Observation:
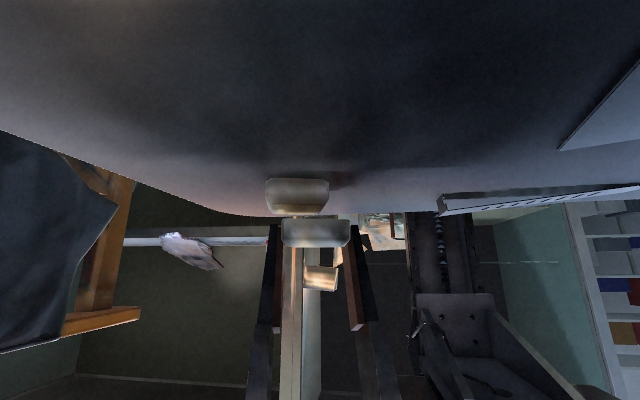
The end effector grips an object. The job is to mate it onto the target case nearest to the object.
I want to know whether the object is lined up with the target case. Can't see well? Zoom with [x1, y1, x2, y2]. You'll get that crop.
[250, 150, 410, 310]
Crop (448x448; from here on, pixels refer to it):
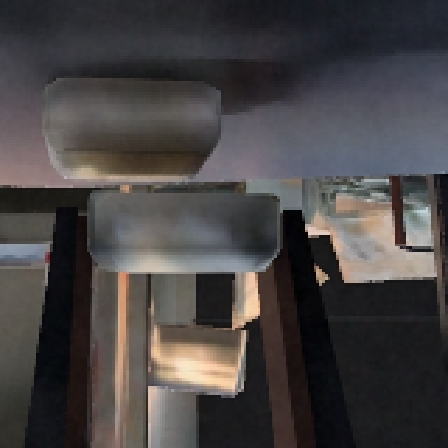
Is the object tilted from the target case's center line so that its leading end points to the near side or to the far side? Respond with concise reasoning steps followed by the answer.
If it were straight, the object would be seen about 80° from end-on
It's seen about 89° from end-on
Its tail end leans 89 - 80 = 9° to the far side, so its leading end points to the near side
=> near side
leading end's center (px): (179, 194)
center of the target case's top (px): (130, 168)
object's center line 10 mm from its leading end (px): (178, 247)
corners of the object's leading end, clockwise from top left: (87, 191), (287, 194), (249, 196), (93, 194)
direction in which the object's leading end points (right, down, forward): [0.01, -1.00, 0.09]
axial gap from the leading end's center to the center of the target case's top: 6.8 mm
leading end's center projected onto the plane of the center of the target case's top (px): (179, 159)
